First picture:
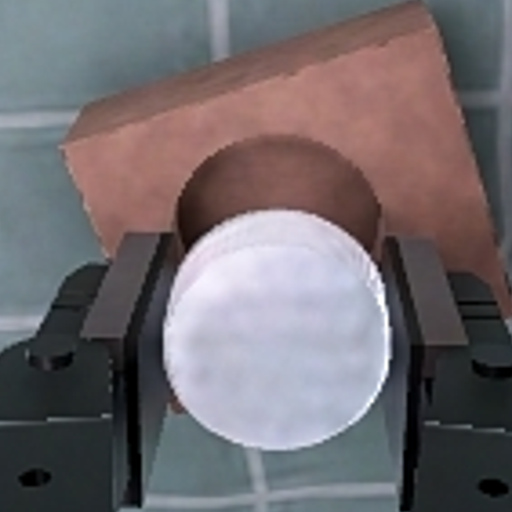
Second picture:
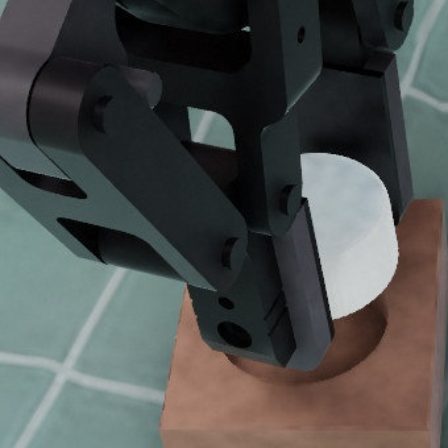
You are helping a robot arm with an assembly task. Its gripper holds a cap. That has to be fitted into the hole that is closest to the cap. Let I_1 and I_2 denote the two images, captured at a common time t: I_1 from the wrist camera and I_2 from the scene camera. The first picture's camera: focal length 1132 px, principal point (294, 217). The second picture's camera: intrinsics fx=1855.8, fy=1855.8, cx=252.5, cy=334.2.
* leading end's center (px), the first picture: (277, 309)
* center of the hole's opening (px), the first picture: (277, 235)
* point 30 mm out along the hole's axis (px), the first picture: (275, 325)
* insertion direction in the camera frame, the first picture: [0.00, -0.37, 0.93]
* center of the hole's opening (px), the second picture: (301, 317)
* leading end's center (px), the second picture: (314, 262)
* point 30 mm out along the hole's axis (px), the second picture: (282, 203)
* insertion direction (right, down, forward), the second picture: [0.13, 0.66, 0.74]
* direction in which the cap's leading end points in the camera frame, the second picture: [0.16, 0.67, 0.72]
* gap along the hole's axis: 16 mm
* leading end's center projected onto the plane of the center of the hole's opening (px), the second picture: (323, 322)
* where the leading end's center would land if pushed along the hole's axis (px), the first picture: (278, 262)
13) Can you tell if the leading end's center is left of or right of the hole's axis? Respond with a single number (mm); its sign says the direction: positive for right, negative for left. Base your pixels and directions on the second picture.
4
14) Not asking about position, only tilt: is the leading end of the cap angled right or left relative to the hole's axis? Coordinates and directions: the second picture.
right
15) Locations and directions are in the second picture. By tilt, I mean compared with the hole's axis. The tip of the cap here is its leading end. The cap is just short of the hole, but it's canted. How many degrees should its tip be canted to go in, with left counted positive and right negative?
+1.7°
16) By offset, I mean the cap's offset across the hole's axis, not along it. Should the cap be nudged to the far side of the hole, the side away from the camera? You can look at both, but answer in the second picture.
Yes
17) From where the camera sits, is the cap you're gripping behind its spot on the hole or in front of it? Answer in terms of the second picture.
In front
